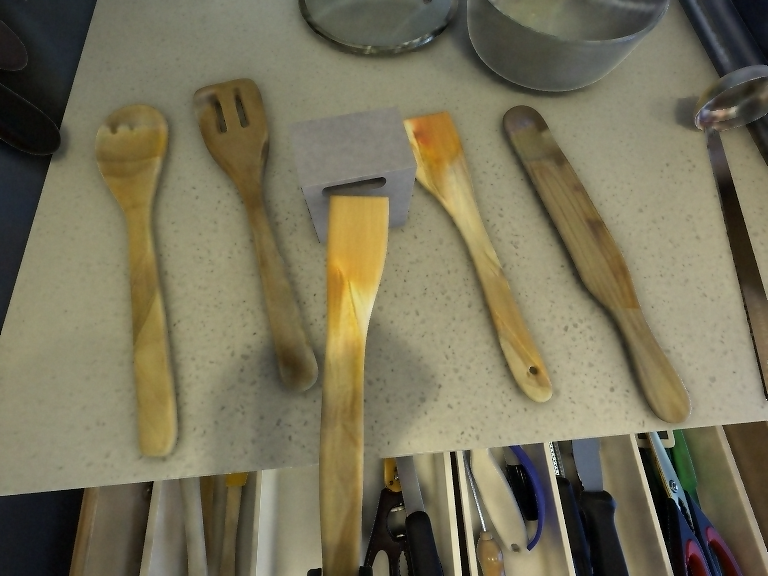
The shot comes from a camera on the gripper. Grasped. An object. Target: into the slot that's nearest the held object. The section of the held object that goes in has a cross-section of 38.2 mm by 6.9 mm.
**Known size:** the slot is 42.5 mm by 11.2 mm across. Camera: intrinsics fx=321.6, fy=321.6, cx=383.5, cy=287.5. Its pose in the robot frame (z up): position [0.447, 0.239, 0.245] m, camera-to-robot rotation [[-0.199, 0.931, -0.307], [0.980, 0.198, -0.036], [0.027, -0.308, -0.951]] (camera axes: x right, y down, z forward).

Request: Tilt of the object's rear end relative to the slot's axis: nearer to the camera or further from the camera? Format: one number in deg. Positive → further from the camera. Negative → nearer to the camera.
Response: -3
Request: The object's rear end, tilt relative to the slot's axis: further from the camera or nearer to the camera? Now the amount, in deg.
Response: 3° nearer
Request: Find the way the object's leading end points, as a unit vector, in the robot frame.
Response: [-0.98, -0.20, -0.02]
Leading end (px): (359, 196)
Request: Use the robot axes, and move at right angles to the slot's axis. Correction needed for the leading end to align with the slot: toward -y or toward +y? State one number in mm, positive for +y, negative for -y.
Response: -1.7
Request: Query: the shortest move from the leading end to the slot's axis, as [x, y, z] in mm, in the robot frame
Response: [0.8, -1.7, 2.4]
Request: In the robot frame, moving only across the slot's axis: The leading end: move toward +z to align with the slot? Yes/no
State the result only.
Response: Yes
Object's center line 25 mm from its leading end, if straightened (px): (368, 230)
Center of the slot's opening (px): (354, 187)
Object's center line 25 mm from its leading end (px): (358, 231)
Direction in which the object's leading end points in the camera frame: [-0.01, -0.95, 0.33]
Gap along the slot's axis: 6.0 mm
